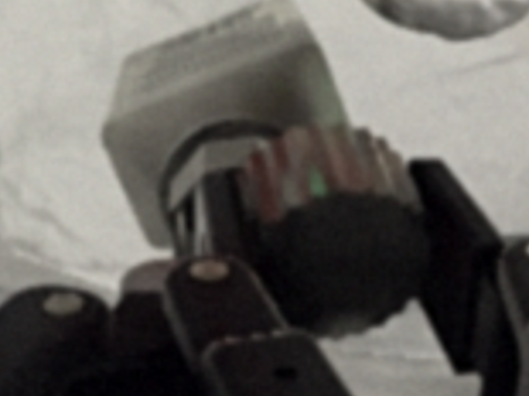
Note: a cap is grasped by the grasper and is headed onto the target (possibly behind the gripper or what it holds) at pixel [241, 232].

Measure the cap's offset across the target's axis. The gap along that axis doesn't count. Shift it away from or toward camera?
Away

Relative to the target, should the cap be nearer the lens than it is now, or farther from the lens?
Farther

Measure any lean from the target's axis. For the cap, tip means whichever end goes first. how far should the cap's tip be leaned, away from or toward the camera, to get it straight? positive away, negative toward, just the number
+14°

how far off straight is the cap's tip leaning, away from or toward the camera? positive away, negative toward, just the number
-14°

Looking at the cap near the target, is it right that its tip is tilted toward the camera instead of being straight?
Yes

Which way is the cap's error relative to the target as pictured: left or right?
Right

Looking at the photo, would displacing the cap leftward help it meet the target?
Yes

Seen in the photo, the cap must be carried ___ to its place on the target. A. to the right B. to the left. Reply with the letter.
B
